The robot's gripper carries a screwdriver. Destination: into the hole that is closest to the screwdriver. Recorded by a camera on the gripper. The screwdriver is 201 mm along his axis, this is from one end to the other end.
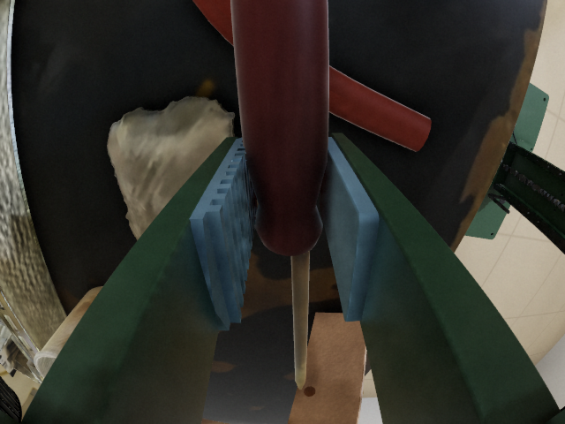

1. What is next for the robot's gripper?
Swing the screwdriver's tail end 7° to the left and 5° further from the camera, pivoting on its leading end. Shift the screwdriver 4.7 mm to the right and 1.5 mm nearer to the camera. Then push it straight in.
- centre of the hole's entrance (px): (309, 391)
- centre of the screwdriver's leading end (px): (300, 388)
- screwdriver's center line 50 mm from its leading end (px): (299, 348)
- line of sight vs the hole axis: 26°
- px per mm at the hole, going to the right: 1.6
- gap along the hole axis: 5.4 mm
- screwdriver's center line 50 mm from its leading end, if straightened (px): (284, 344)
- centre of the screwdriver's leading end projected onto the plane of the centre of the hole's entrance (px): (301, 391)
